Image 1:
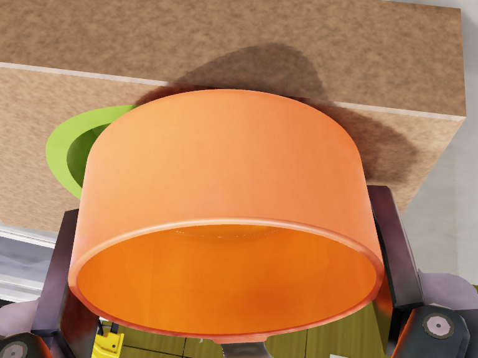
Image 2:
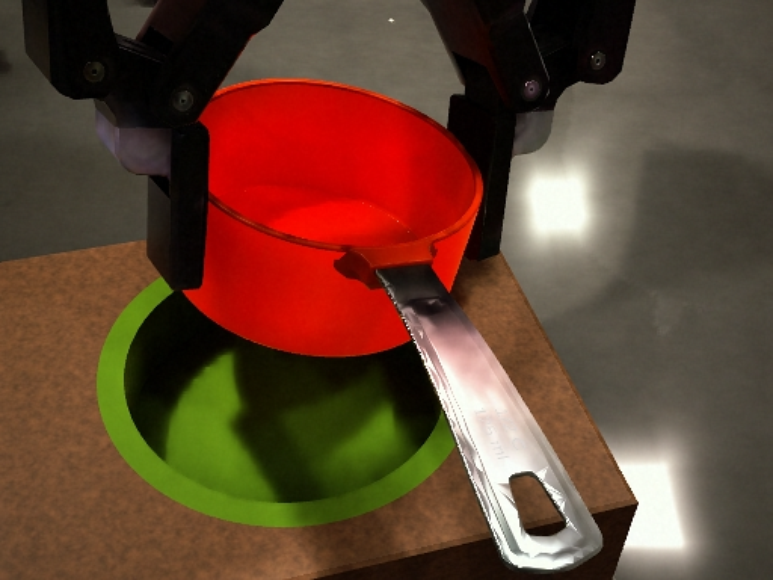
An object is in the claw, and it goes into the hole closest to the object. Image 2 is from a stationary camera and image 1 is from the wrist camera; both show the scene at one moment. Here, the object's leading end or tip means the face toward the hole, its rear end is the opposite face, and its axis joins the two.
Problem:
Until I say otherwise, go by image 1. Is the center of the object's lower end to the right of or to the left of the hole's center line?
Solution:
Right
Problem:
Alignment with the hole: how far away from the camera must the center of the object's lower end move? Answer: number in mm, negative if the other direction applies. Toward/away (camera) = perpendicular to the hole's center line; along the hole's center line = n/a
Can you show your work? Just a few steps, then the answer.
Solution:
Image 1: leading end at x=225, y=171, hole at x=189, y=188
Image 2: leading end at x=309, y=268, hole at x=285, y=369
Let g be the gap along the axis, d the offset away from image 1's camera, and s the offset to the right in image 1
s ≈ 9.3 mm
In image 1 it looks -6.2 mm out along the axis: 0.9 g + 0.43 d - 0.01 s = -6.2
In image 2 it looks 25.3 mm out along the axis: 0.67 g - 0.74 d + 0.1 s = 25.3
Solving: g = 6.2 mm, d = -27.3 mm
Final answer: 27.3
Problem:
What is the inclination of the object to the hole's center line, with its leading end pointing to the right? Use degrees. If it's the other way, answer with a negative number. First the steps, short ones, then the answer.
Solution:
Leading end at x=225, y=171
30 mm back along its center line: x=227, y=278
If it were straight, that would be at x=207, y=280
The difference has a component of 18.2 px to the right
At about 4.19 px/mm, that's 18.2 / 4.19 = 4.3 mm
Its rear end leans asin(4.3 / 30) = 8° that way, so its leading end points to the left
Final answer: -8
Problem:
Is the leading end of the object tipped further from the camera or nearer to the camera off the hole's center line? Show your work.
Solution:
Leading end at x=225, y=171
30 mm back along its center line: x=227, y=278
If it were straight, that would be at x=207, y=280
The difference has a component of 3.6 px nearer to the camera
At about 1.26 px/mm, that's 3.6 / 1.26 = 2.9 mm
Its rear end leans asin(2.9 / 30) = 6° that way, so its leading end points further from the camera
Final answer: Further
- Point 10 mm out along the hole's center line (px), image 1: x=183, y=218
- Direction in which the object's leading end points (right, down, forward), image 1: [-0.02, -0.85, 0.52]
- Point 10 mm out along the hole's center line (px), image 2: x=286, y=341
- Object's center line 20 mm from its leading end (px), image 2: x=321, y=202
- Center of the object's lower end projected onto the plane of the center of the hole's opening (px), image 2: x=308, y=286
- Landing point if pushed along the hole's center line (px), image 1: x=229, y=151
